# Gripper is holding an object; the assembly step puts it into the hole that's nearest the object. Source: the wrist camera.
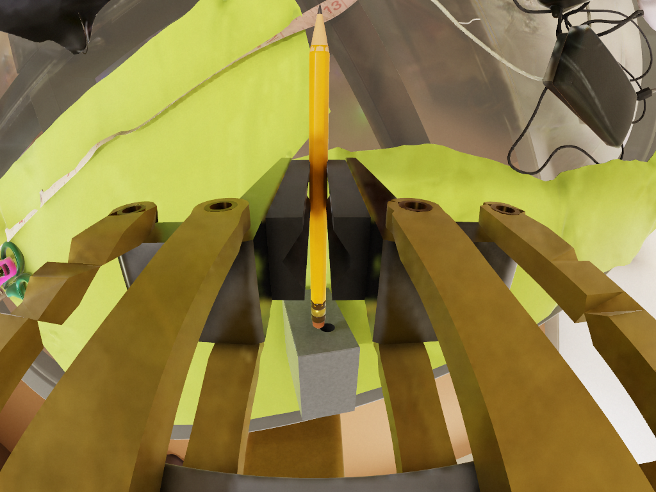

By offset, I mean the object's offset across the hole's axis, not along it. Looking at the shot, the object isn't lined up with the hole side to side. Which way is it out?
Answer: Left
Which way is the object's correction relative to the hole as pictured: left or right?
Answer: Right
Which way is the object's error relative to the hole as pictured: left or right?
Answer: Left
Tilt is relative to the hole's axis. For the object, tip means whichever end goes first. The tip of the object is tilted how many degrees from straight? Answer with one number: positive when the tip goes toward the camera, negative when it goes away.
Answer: -9°
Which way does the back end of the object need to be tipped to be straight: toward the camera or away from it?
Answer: The back end needs to be tipped away from the camera.
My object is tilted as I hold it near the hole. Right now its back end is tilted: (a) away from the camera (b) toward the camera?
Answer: b
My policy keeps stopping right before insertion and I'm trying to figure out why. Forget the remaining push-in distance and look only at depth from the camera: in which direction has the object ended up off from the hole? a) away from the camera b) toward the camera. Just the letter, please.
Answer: b
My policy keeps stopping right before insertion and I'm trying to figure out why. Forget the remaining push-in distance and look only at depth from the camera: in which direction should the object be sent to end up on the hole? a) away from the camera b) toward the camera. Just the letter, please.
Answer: a
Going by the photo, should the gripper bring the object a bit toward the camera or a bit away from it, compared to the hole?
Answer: A bit away from the camera, 6 mm.
